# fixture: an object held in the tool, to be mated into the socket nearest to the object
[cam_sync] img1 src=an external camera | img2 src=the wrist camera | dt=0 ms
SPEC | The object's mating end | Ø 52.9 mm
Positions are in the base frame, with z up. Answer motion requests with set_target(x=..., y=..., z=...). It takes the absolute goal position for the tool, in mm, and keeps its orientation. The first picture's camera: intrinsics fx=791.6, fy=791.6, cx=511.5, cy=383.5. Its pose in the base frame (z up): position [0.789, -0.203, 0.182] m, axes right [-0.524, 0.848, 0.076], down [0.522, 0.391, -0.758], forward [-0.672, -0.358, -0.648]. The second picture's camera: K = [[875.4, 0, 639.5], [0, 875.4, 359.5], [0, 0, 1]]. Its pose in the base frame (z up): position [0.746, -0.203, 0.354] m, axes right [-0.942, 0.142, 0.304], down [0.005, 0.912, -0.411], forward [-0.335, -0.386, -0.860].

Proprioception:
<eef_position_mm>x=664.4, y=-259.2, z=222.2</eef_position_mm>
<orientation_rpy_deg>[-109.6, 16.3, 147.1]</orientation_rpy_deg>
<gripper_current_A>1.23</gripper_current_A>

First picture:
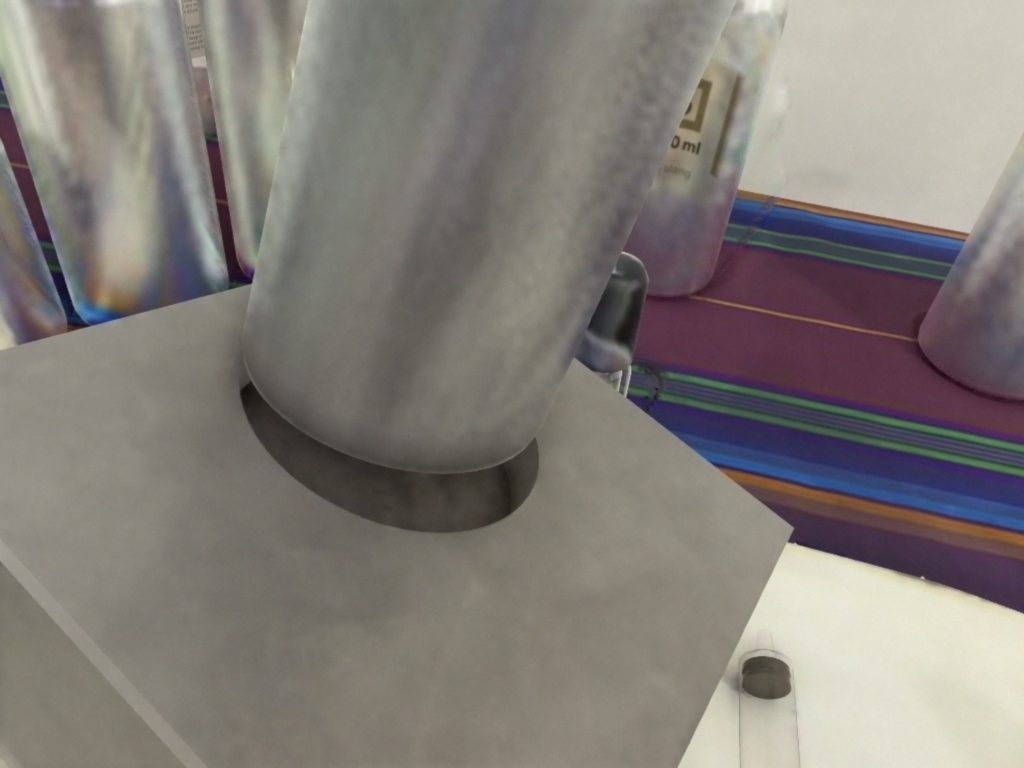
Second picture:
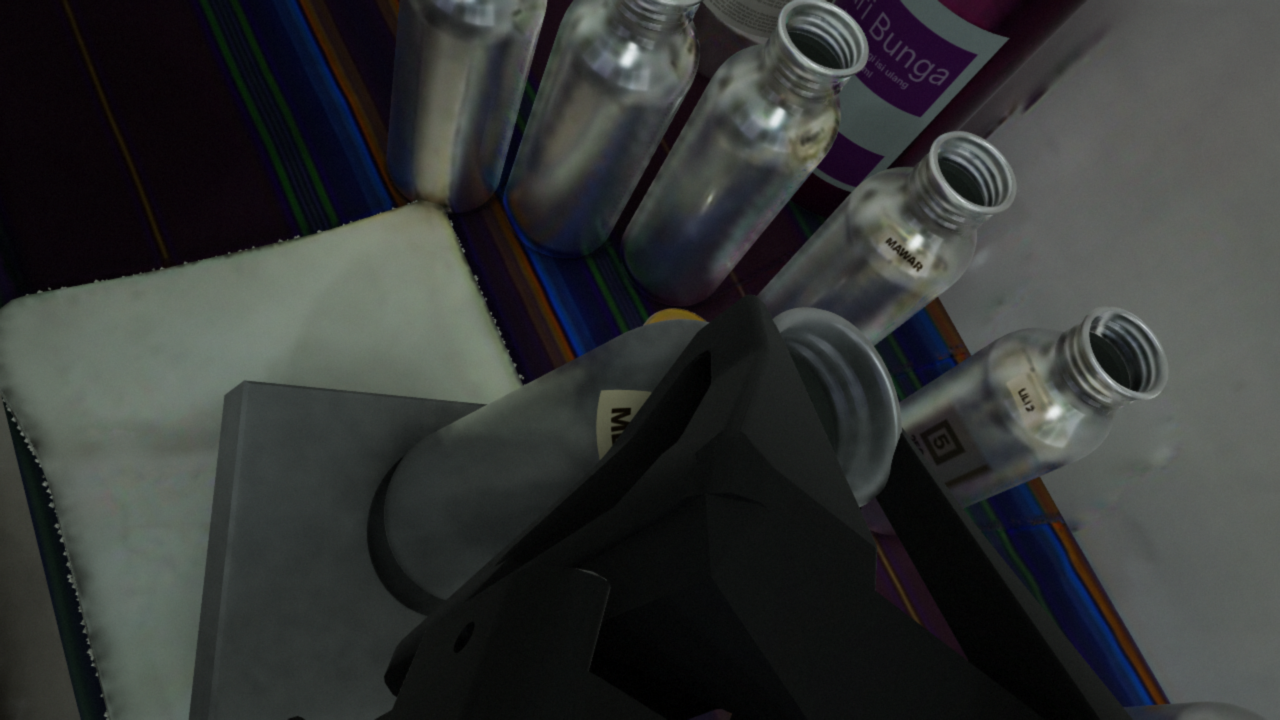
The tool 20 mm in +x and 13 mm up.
set_target(x=684.4, y=-259.2, z=235.2)
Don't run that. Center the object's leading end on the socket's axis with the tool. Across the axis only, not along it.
set_target(x=666.9, y=-255.4, z=221.8)
